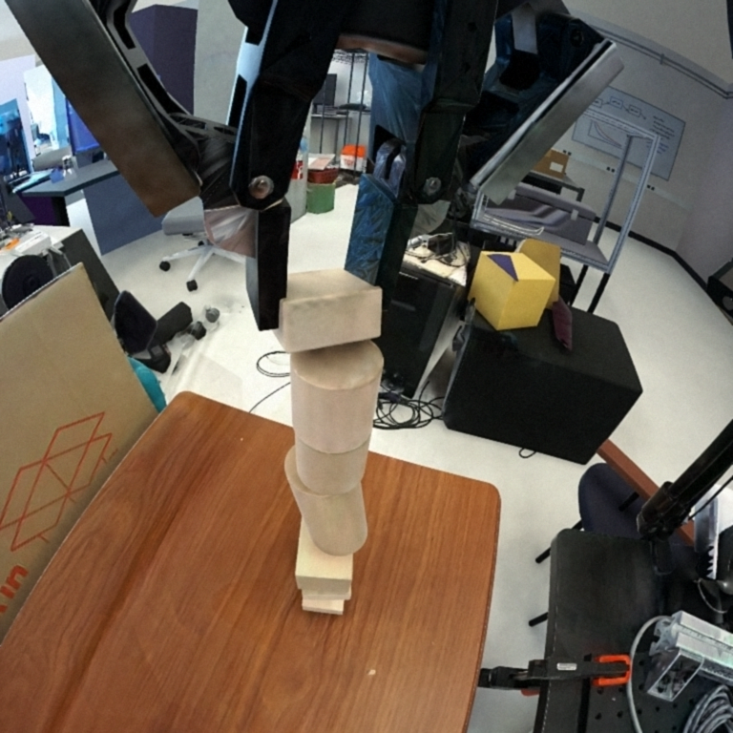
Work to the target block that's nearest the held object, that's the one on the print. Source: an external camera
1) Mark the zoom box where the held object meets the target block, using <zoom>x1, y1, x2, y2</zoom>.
<zoom>230, 280, 440, 490</zoom>
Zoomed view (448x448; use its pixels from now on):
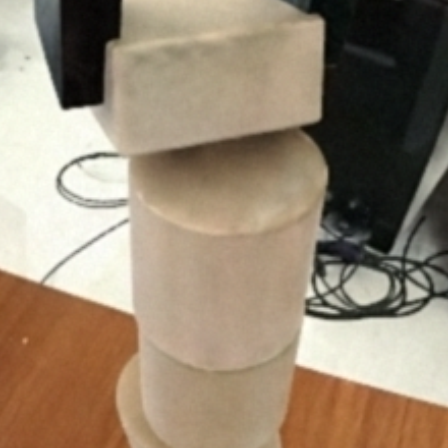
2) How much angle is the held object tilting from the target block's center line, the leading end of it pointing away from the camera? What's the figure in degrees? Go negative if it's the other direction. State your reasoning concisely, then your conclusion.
If it were straight, the held object would be seen about 55° from end-on
It's seen about 68° from end-on
Its upper end leans 68 - 55 = 13° away from the camera, so its leading end points towards the camera
=> -13
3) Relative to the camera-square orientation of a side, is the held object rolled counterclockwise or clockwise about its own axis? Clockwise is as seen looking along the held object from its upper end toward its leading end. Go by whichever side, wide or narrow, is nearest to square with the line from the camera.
counterclockwise
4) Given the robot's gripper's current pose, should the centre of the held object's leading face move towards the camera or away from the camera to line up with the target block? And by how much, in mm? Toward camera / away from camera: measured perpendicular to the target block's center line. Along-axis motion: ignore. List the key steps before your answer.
Leading end at (191, 102), target block at (228, 161)
Gap along the axis ≈ 4.6 mm
Pushed straight on, it lands at (190, 127)
Its miss has a component of 31.4 px away from the camera
Scale that way ≈ 4.25 px/mm
Offset = 31.4 / 4.25 = 7.4 mm
=> 7.4 mm towards
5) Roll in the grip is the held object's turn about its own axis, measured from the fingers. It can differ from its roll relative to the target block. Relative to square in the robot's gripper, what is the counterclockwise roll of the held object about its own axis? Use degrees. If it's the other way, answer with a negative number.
1
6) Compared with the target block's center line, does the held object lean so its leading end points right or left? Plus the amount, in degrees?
5° right
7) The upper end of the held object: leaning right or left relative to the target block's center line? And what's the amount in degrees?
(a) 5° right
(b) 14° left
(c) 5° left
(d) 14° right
c
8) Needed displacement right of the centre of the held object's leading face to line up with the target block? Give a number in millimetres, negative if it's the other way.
5.9
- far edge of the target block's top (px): (230, 102)
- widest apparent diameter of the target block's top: 202 px
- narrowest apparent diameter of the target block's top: 129 px
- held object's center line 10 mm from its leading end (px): (188, 37)
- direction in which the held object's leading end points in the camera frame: [-0.02, 0.89, 0.47]
